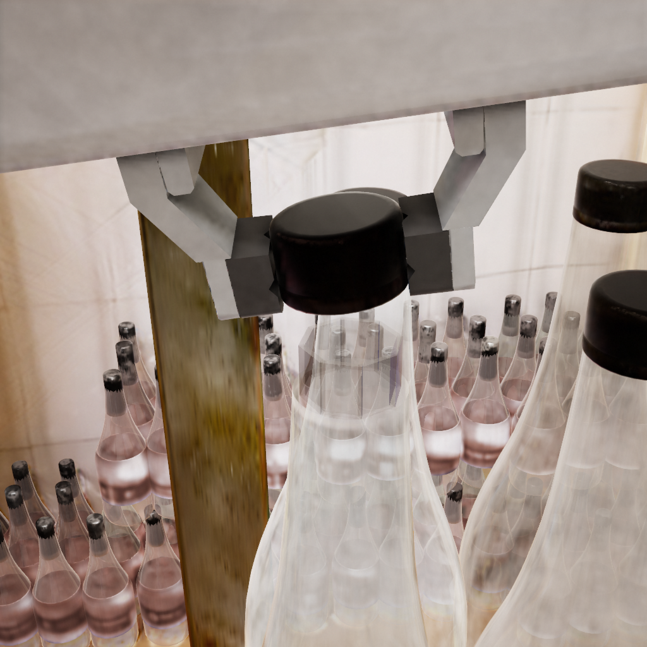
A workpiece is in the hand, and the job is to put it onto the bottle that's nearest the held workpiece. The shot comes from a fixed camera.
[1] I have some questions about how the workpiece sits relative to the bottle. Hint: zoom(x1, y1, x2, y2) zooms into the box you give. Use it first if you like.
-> zoom(260, 160, 500, 400)
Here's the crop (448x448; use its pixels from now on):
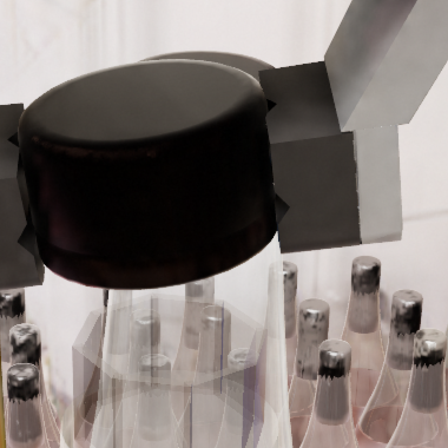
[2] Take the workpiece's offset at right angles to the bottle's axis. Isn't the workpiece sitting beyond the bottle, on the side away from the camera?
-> Yes
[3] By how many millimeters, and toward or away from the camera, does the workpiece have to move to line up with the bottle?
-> 5 mm toward the camera.
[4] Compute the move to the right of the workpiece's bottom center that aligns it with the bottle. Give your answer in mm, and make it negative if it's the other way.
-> 2
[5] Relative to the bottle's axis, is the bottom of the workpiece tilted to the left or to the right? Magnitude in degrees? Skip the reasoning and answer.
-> right, 7.4 degrees
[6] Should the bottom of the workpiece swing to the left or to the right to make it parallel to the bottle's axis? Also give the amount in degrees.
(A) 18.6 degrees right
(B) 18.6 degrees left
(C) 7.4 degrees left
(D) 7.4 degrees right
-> C
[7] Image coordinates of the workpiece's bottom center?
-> (158, 233)
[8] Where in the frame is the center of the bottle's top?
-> (170, 337)
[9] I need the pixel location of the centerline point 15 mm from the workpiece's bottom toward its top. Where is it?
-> (142, 119)
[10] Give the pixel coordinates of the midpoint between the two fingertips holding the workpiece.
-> (161, 252)
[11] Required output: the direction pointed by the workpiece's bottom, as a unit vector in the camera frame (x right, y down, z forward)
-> [0.14, 0.88, 0.46]
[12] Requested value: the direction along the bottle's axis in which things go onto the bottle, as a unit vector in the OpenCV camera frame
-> [0.01, 0.89, 0.46]
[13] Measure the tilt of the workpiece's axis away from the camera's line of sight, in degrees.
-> 64.9 degrees
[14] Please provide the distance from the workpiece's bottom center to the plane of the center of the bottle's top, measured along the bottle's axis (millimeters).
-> 12 mm
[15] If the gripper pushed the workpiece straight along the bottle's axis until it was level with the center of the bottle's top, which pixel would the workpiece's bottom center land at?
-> (158, 320)
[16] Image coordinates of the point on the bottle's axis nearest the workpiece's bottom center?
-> (171, 249)
